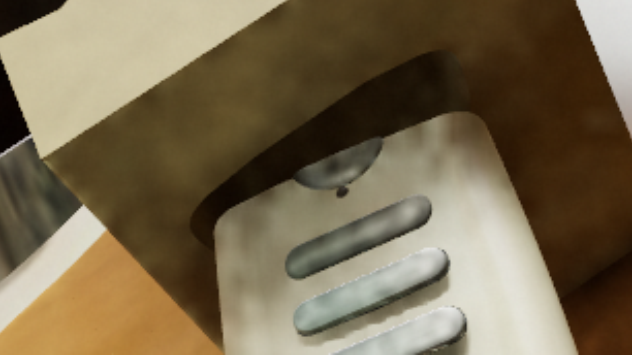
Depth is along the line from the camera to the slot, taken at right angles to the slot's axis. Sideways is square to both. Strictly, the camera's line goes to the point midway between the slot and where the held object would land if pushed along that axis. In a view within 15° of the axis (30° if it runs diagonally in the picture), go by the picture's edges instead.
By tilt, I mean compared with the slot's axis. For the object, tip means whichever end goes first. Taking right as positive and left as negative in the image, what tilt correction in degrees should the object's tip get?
-13°
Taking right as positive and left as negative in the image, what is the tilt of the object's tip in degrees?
13°
